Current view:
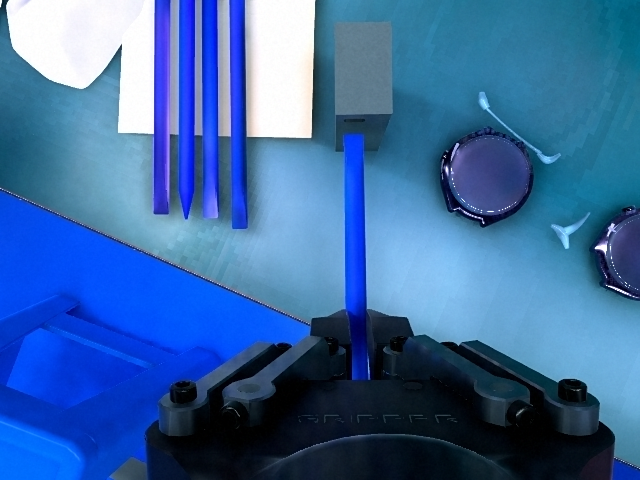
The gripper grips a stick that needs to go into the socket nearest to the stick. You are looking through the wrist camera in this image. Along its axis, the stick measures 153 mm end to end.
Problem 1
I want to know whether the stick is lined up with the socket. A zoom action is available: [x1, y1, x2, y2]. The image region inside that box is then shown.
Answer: [290, 80, 400, 190]
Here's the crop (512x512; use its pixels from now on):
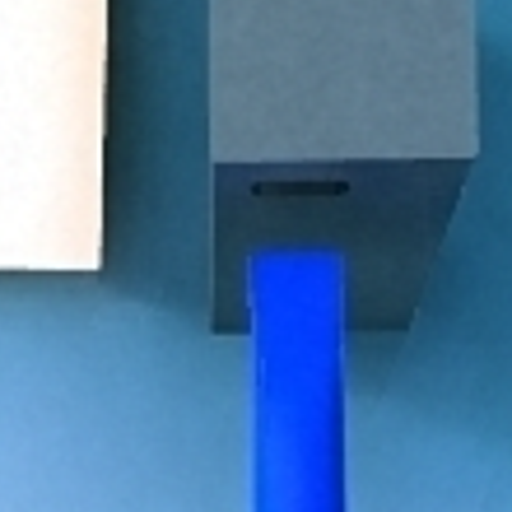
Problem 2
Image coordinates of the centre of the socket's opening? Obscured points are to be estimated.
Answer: (299, 188)
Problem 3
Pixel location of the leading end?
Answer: (296, 253)
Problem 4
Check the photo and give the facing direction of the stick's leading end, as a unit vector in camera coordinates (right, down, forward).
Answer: [0.00, -0.96, 0.27]
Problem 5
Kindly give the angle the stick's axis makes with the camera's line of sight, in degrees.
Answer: 64
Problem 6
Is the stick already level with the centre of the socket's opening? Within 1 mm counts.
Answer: No
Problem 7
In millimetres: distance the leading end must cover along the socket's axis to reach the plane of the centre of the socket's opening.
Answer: 5.5 mm
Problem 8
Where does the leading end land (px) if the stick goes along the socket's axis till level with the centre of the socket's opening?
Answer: (295, 193)
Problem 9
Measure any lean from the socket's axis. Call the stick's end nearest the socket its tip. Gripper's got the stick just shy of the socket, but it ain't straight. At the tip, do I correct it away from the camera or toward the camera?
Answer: Toward
